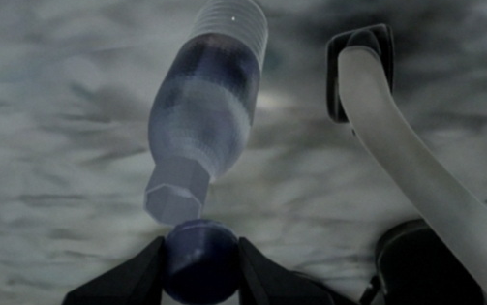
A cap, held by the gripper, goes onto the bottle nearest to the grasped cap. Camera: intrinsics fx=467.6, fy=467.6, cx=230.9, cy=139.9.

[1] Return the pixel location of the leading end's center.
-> [201, 242]

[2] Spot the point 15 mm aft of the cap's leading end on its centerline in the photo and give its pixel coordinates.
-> [201, 268]

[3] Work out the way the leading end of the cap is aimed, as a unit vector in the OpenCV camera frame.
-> [-0.03, -0.58, 0.81]

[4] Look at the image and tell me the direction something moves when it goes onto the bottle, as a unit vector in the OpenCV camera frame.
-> [0.13, -0.59, 0.80]

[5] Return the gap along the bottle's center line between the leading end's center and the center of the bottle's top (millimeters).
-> 9.9

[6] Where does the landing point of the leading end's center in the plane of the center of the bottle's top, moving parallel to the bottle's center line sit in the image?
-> [205, 226]

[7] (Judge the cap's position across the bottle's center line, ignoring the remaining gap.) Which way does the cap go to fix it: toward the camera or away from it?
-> Toward the camera, 6.8 mm.

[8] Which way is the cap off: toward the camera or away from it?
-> Away from the camera, 6.8 mm.

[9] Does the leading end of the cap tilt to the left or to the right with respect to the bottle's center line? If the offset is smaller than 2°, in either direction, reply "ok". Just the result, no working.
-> Left

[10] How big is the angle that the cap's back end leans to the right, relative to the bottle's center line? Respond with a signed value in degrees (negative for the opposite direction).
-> 9

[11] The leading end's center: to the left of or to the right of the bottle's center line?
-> Right

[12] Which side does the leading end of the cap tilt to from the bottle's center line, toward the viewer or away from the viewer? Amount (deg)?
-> 3° away

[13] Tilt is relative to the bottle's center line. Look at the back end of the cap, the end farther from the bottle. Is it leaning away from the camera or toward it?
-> Toward it
